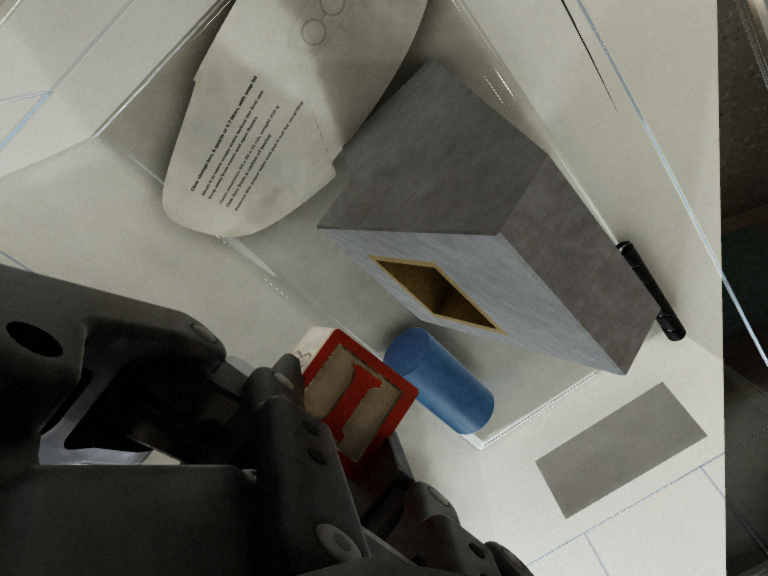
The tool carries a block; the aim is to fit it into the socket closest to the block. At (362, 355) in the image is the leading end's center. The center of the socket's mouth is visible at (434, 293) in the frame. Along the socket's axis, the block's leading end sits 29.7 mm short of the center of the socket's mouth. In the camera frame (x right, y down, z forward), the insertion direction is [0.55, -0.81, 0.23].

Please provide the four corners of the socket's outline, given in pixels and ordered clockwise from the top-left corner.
(375, 260), (434, 267), (497, 329), (434, 313)
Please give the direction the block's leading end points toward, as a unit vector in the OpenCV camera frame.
[0.56, -0.79, 0.24]
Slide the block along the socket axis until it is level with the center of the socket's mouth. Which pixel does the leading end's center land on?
(416, 273)
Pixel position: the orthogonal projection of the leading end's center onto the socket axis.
(382, 372)
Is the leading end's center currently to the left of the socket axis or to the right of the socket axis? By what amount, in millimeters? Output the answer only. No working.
7.8 mm left
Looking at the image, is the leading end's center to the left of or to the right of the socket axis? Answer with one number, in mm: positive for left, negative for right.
7.8
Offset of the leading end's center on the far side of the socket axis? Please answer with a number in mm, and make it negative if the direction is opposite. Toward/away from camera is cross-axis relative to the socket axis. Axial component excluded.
-7.6
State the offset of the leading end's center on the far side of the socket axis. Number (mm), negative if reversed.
-7.6
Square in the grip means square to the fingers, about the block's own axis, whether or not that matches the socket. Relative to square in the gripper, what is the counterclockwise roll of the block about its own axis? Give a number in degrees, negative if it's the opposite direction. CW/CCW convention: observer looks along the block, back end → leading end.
-5
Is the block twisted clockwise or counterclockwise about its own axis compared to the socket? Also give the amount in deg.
15° counterclockwise
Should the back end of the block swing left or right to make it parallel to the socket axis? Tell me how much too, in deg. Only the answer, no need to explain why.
1° right
